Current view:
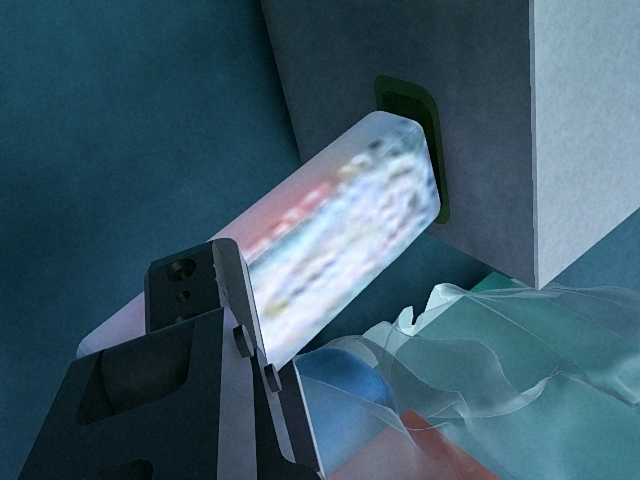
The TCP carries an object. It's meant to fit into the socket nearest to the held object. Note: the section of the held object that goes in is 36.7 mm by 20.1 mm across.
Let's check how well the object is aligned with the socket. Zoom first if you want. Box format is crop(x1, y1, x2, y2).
crop(200, 0, 590, 390)
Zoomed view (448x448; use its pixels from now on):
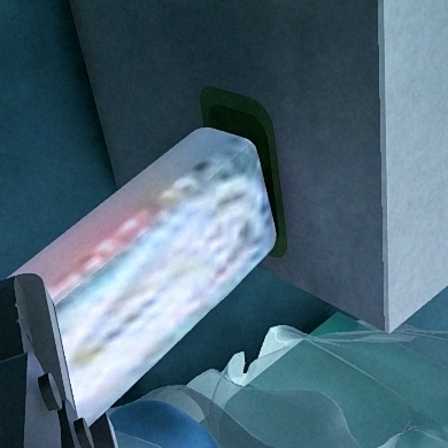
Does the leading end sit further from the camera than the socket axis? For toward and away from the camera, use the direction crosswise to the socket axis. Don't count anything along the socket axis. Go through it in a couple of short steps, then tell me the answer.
Leading end at [245, 182], socket at [243, 175]
Gap along the axis ≈ 4.5 mm
Pushed straight in, it lands at [258, 174]
Its miss has a component of 13.0 px nearer to the camera
Scale that way ≈ 2.25 px/mm
Offset = 13.0 / 2.25 = 5.8 mm
Final answer: No
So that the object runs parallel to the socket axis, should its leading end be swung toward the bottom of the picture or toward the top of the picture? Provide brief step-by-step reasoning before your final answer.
Leading end at [245, 182]
50 mm back along its center line: [102, 308]
If it were straight, that would be at [86, 283]
The difference has a component of 29.8 px toward the bottom of the picture
At about 4.44 px/mm, that's 29.8 / 4.44 = 6.7 mm
Its back end leans asin(6.7 / 50) = 8° that way, so its leading end points toward the top of the picture
Final answer: Down
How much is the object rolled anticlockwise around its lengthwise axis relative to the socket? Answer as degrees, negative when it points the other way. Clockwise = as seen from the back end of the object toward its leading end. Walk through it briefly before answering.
Across its leading end, its midline runs from [233, 129] to [257, 229]
Matched to the socket, that would run from [232, 129] to [258, 230]
So it's rolled about 1° clockwise
Final answer: -1
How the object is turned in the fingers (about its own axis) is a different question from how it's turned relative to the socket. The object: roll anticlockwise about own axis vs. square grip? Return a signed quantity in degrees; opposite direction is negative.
1
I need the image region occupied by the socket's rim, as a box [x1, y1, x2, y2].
[205, 99, 281, 248]
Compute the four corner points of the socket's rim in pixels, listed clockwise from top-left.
[205, 99], [265, 119], [281, 248], [225, 222]
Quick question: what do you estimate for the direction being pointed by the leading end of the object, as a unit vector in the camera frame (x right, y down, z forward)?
[0.70, -0.61, 0.37]
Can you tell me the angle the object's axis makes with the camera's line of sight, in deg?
58°
